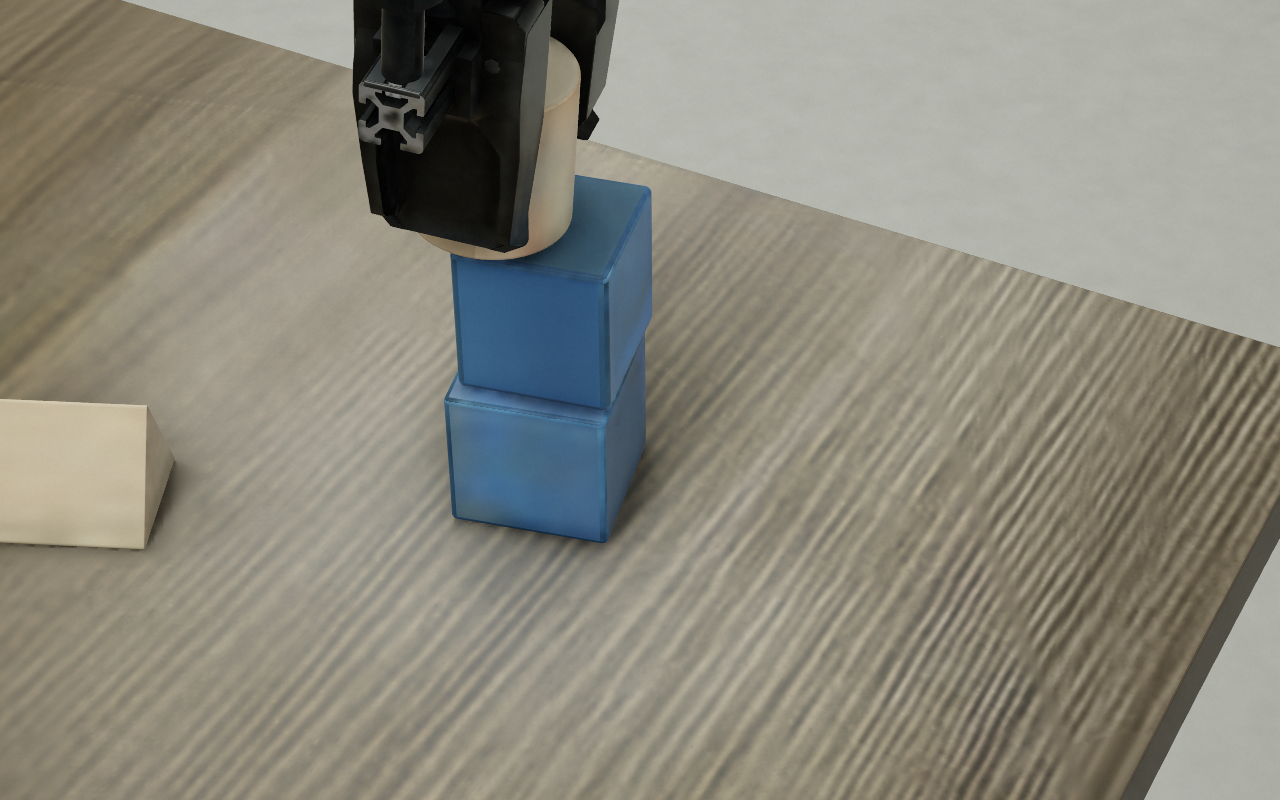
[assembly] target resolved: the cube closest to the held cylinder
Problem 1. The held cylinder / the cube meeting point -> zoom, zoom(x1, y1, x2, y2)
zoom(260, 0, 880, 620)
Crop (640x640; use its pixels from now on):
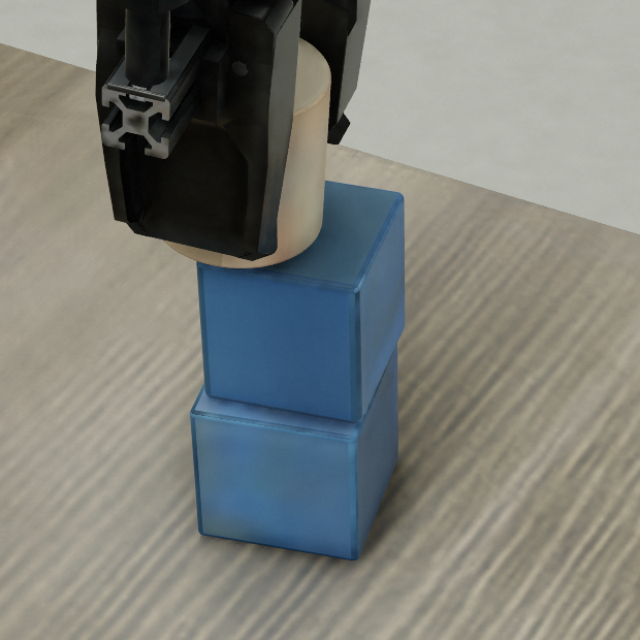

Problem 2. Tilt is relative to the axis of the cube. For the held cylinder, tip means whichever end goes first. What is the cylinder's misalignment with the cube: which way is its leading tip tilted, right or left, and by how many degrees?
Left, 4.2 degrees

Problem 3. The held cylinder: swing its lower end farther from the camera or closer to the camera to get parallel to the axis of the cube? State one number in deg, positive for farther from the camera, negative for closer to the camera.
-0.6

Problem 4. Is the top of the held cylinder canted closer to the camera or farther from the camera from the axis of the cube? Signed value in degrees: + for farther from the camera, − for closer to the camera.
-0.6

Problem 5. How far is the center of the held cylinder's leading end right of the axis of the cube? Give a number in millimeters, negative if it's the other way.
-10.9

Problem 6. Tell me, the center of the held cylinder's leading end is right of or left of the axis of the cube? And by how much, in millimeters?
Left, 10.9 mm
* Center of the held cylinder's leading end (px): [237, 218]
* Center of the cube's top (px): [301, 225]
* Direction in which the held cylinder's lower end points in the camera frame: [-0.07, 0.76, 0.64]
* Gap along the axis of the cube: 1.8 mm
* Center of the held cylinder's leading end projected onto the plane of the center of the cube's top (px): [237, 227]
